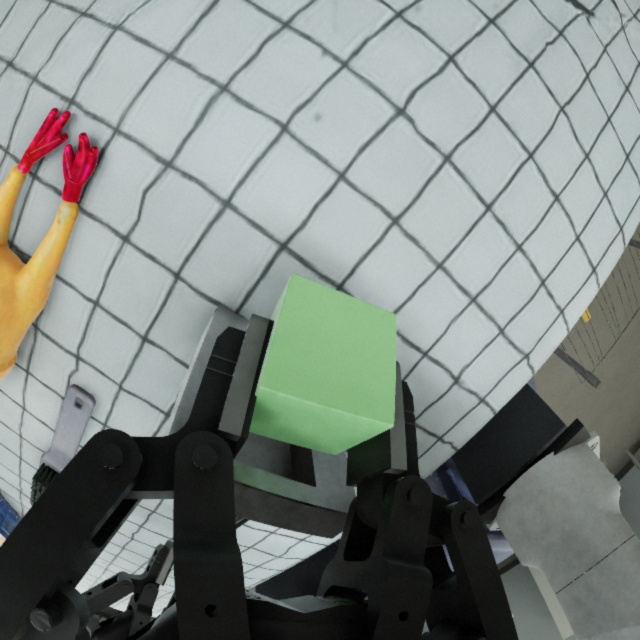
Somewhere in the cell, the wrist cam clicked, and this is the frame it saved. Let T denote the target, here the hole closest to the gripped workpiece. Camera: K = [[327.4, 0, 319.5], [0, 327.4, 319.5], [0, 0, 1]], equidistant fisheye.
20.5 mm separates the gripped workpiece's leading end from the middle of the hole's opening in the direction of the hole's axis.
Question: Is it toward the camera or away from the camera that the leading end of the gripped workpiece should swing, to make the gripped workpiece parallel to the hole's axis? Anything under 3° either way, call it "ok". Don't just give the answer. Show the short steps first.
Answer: If it were straight, the gripped workpiece would be seen about 60° from end-on
It's seen about 28° from end-on
Its back end leans 60 - 28 = 32° toward the camera, so its leading end points away from the camera
=> Toward

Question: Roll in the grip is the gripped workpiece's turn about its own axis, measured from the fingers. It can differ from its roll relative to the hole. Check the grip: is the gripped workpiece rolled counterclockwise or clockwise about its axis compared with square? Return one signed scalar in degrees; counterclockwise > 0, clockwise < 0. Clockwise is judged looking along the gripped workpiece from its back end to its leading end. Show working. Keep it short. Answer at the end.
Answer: Across its leading end, its midline runs from (249, 377) to (341, 406)
Square in the fingers, that would run from (249, 379) to (342, 405)
So it's rolled about 2° clockwise
=> -2

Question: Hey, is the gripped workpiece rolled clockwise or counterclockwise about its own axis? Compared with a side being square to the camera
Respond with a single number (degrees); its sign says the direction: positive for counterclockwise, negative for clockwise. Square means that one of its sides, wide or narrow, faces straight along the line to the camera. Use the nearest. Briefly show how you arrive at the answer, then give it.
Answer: Across its leading end, its midline runs from (249, 377) to (341, 406)
Square to the camera, that would run from (260, 360) to (334, 425)
So it's rolled about 27° counterclockwise
=> 27

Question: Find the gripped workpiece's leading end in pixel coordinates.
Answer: (297, 393)

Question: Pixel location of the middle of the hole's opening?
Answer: (268, 430)

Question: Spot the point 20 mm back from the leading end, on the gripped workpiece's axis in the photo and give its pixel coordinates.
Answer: (318, 369)

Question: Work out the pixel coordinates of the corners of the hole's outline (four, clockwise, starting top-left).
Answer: (229, 377), (307, 413), (316, 487), (215, 451)

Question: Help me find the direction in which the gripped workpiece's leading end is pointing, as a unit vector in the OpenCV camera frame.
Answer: [-0.37, 0.54, 0.76]

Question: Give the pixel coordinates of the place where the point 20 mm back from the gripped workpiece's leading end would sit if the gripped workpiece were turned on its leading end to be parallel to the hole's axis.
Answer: (330, 351)

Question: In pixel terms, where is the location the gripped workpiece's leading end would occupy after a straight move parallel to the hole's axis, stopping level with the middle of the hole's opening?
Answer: (268, 429)
